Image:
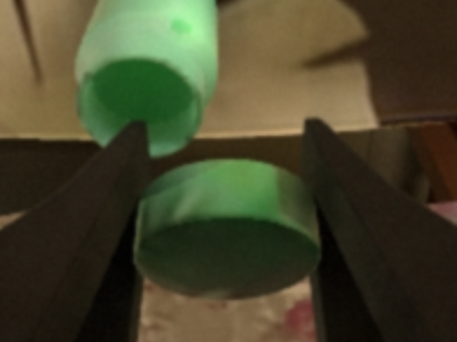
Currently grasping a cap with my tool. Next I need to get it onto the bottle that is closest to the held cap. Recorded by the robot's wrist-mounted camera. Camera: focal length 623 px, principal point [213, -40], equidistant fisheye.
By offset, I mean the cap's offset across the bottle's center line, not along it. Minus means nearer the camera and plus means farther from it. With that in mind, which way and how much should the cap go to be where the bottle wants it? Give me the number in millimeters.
-5.1 mm

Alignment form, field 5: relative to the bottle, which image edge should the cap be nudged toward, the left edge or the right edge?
Left edge

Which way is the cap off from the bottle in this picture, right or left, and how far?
Right, 16.8 mm

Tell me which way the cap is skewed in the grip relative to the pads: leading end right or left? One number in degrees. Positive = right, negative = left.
0

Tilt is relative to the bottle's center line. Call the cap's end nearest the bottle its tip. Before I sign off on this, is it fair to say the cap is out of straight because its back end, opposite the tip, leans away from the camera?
Yes

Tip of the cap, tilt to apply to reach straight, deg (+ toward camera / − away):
-14°

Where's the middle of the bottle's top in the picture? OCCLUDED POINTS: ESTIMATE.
[138, 110]

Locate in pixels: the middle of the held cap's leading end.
[226, 208]

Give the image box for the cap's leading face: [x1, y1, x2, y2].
[139, 157, 313, 249]

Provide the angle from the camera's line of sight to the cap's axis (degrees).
58 deg

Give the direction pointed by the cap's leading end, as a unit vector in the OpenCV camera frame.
[0.00, -0.57, 0.82]

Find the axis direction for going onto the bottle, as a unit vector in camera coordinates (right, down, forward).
[0.00, -0.35, 0.94]

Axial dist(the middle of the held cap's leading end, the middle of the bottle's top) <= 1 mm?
No

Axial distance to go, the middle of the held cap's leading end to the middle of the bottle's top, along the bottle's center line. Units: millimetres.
20.3 mm

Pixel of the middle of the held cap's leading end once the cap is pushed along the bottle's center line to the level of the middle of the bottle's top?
[224, 138]
